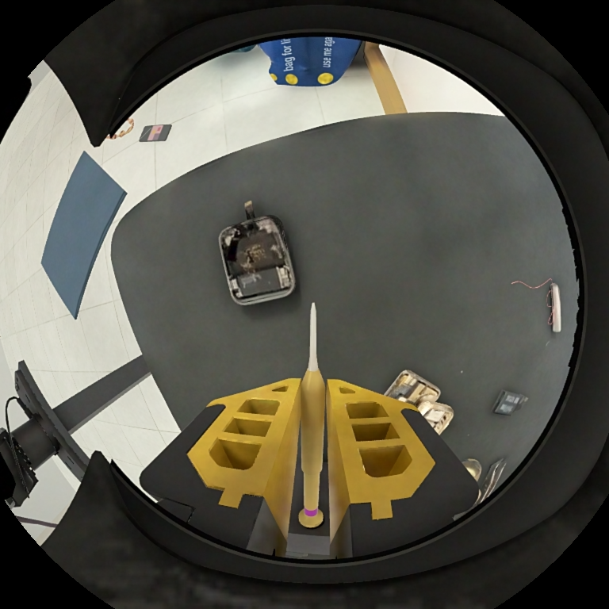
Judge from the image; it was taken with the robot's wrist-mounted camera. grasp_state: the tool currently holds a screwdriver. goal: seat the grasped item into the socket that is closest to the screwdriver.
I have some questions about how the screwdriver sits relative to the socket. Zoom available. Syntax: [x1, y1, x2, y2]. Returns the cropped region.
[230, 460, 340, 570]
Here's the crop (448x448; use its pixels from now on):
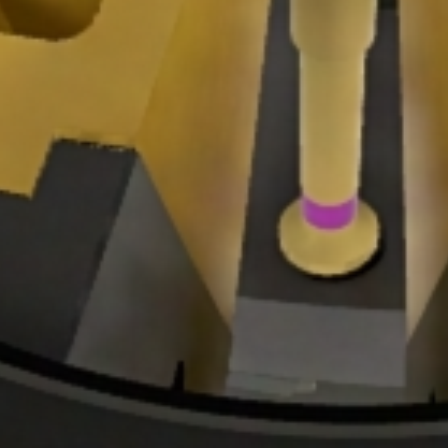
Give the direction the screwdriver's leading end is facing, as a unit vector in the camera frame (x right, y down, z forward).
[0.00, 0.99, 0.15]
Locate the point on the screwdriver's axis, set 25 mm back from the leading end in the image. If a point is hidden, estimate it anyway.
[330, 148]
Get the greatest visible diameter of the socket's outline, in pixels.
101 px
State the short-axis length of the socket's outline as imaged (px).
76 px
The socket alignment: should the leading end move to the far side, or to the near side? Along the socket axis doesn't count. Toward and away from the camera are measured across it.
Far side
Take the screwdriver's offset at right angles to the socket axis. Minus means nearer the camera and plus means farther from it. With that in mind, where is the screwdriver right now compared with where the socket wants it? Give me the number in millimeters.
-3.7 mm
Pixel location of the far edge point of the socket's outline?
[324, 206]
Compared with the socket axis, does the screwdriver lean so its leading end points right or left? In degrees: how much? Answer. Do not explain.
Left, 9°
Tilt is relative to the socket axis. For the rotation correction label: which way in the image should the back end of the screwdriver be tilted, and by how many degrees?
Left, 9°
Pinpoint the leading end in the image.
[328, 240]
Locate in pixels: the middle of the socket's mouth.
[336, 242]
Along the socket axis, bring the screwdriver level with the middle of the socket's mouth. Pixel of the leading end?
[335, 262]
